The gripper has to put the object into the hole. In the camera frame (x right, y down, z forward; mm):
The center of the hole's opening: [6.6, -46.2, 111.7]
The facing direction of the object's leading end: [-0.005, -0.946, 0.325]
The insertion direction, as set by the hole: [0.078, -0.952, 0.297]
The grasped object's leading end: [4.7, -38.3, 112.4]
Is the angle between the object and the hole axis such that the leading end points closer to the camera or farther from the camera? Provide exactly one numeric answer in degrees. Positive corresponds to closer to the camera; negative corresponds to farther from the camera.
-2

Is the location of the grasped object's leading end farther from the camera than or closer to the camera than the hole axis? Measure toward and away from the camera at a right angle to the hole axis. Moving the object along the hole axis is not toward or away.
farther

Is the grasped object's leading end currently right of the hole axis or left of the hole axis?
left
